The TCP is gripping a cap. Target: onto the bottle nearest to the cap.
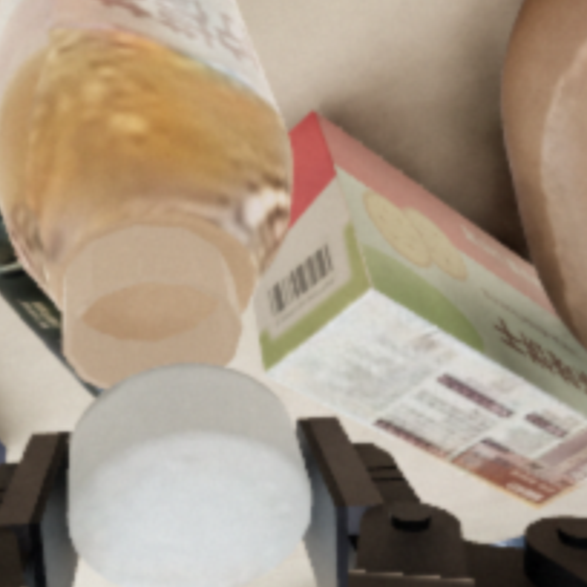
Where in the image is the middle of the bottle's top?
x=152, y=341

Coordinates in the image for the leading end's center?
x=181, y=448

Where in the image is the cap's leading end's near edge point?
x=173, y=360

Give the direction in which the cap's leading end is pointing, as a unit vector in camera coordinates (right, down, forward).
[-0.07, -0.55, 0.83]

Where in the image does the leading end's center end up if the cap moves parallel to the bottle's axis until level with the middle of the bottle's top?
x=172, y=361

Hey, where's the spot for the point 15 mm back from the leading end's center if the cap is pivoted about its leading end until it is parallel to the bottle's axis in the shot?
x=189, y=525

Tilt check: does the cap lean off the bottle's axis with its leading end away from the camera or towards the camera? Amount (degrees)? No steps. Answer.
away, 10°

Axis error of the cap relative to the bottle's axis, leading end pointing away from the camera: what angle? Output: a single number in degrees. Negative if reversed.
+10

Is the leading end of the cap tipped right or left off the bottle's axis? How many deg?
left, 1°

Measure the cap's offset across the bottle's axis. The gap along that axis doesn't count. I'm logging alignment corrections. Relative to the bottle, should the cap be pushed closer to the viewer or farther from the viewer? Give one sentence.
It should be pushed closer to the viewer.

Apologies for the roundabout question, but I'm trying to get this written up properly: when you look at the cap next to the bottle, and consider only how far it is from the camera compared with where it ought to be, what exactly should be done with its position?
Move it closer to the camera

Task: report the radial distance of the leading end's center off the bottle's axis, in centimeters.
0.69 cm

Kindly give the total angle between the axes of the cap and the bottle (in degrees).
10°
